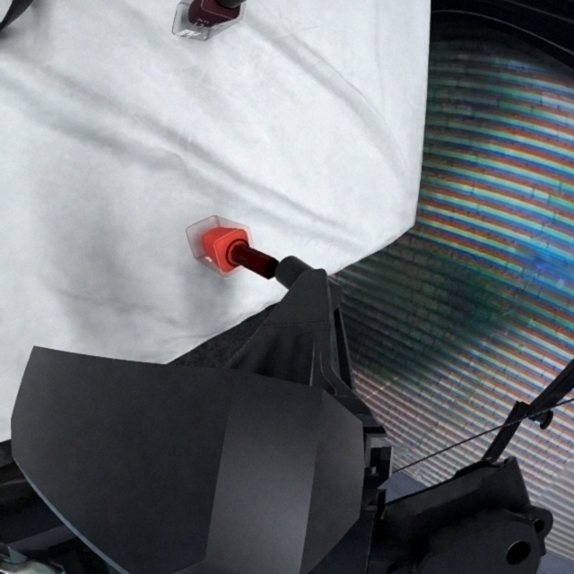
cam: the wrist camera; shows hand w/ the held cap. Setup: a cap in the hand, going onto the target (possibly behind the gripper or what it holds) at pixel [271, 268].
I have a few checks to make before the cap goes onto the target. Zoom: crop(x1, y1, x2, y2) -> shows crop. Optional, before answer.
crop(240, 220, 340, 320)
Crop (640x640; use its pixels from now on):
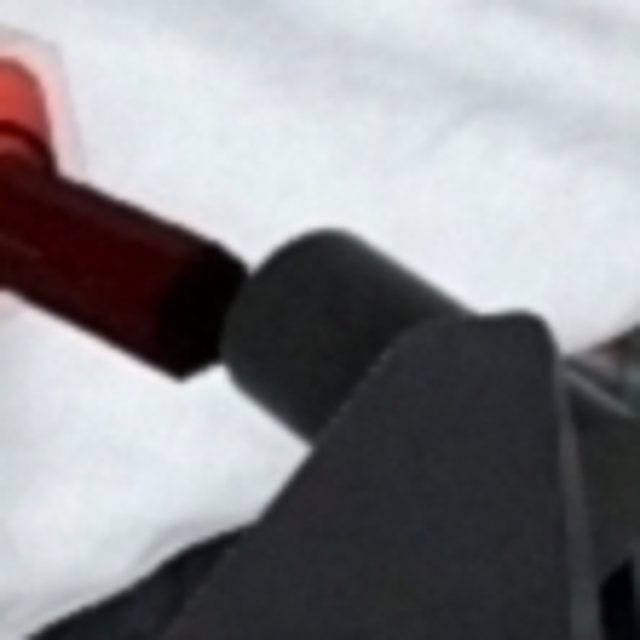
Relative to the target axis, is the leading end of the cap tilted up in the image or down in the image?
up
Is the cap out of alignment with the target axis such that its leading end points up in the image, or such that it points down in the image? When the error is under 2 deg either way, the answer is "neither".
up
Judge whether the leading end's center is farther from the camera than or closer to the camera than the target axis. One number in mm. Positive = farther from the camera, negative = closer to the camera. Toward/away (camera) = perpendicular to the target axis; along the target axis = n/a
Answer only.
5.2
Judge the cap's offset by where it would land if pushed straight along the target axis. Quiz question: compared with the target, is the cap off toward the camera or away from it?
Away from it
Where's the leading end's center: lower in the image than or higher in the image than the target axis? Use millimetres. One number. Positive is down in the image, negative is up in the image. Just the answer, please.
-3.4
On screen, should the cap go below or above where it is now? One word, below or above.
below
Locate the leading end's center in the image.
(302, 316)
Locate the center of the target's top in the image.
(198, 312)
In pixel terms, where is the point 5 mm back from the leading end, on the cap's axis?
(338, 342)
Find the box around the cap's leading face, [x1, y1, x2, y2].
[220, 226, 380, 404]
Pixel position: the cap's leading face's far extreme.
(361, 345)
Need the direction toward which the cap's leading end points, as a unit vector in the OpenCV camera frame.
[-0.59, -0.47, 0.65]
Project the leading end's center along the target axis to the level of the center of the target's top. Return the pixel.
(252, 294)
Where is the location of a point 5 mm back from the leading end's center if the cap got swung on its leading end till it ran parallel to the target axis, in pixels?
(343, 335)
